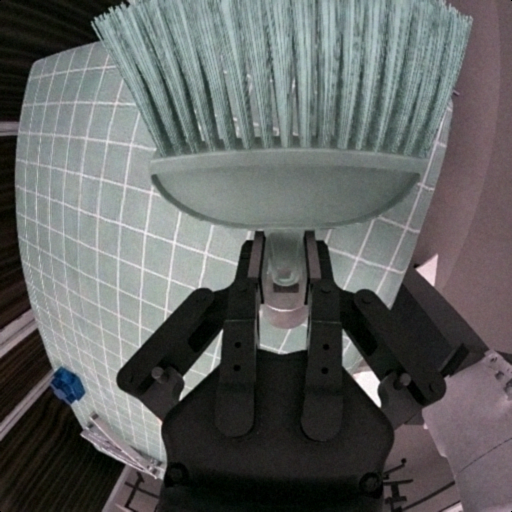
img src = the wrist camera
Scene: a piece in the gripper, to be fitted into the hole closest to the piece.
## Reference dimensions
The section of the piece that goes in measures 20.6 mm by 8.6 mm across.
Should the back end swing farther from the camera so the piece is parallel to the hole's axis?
yes

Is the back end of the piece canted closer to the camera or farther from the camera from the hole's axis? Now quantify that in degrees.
closer, 15°

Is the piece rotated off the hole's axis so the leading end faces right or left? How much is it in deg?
0°

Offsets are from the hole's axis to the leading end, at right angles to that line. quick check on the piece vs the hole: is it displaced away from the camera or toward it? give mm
away from the camera, 3.5 mm

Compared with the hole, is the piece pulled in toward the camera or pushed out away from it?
Pushed out
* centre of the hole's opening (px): (285, 287)
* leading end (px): (285, 281)
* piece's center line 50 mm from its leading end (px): (284, 250)
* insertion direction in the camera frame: [0.10, 0.69, 0.72]
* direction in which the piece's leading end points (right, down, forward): [0.11, 0.48, 0.87]
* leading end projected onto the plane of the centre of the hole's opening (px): (285, 284)
